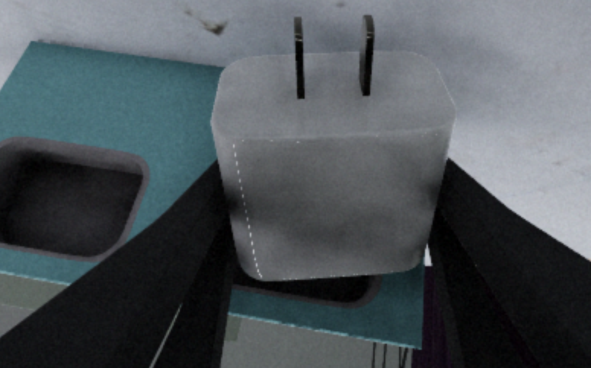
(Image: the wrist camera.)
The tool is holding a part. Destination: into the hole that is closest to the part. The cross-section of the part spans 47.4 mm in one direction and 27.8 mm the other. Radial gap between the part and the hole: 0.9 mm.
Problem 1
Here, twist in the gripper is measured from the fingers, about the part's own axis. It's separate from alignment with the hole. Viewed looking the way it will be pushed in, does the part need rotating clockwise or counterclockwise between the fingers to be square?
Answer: clockwise
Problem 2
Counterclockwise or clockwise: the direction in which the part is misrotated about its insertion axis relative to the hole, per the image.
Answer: counterclockwise
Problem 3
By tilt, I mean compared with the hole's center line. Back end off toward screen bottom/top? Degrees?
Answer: Toward screen top, 23°
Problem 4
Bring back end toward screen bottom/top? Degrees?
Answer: Toward screen bottom, 23°
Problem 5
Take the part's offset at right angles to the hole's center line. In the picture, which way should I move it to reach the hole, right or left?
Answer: left
